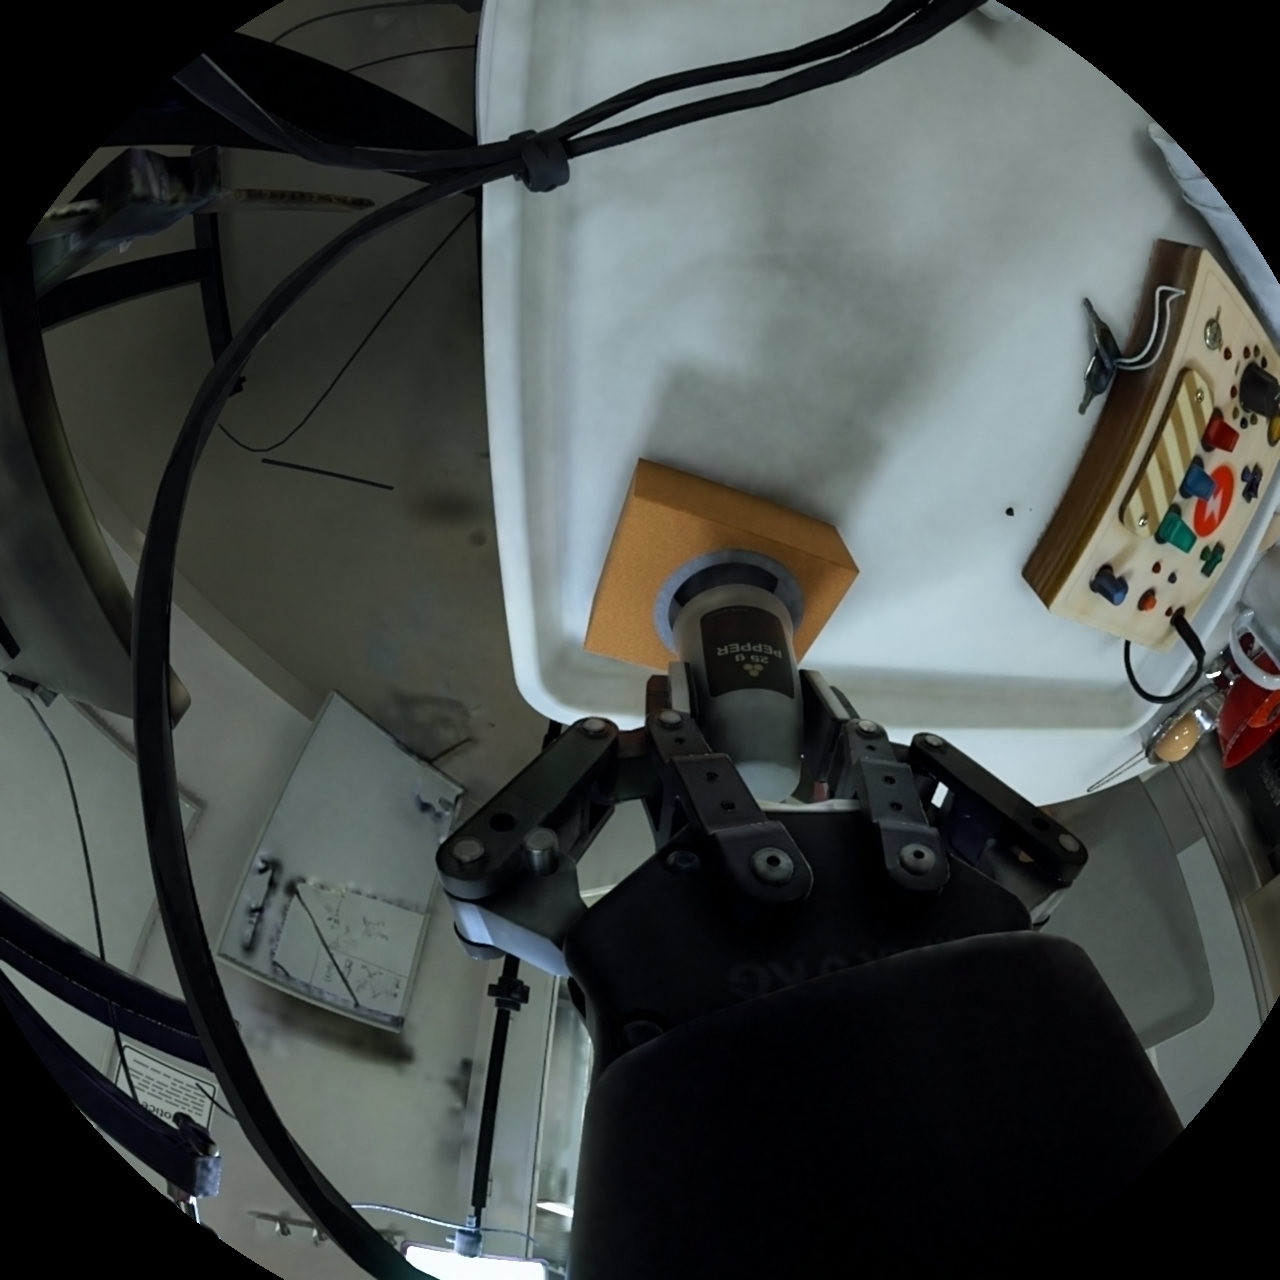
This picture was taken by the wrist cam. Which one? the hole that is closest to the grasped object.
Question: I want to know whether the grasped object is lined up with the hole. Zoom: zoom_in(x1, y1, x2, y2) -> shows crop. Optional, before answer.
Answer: zoom_in(470, 440, 840, 810)
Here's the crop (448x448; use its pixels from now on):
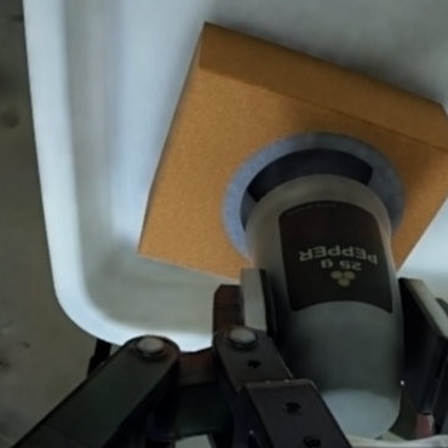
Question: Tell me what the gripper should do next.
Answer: Shift the grasped object 7.1 mm nearer to the camera. Then slide it straight in.
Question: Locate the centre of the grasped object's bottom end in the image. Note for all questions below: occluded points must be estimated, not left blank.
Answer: [317, 233]
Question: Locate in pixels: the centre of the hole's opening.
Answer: [314, 212]
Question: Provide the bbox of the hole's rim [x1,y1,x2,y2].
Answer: [240, 148, 388, 267]
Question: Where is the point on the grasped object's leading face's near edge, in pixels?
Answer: [308, 173]
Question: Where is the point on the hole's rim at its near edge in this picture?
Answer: [304, 149]
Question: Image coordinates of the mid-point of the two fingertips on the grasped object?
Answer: [327, 302]
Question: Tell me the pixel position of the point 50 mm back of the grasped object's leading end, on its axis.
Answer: [333, 357]
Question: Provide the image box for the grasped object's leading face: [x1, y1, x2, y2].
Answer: [245, 173, 389, 285]
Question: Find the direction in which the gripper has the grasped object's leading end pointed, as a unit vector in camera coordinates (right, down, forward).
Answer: [0.05, -0.65, 0.76]
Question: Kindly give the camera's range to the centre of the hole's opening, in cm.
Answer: 19.3 cm
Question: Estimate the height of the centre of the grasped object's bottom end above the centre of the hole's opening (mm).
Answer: 2.1 mm
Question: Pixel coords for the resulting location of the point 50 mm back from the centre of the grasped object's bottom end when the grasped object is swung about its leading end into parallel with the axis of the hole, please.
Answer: [334, 356]
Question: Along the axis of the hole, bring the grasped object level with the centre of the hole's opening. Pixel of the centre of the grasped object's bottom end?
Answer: [317, 229]
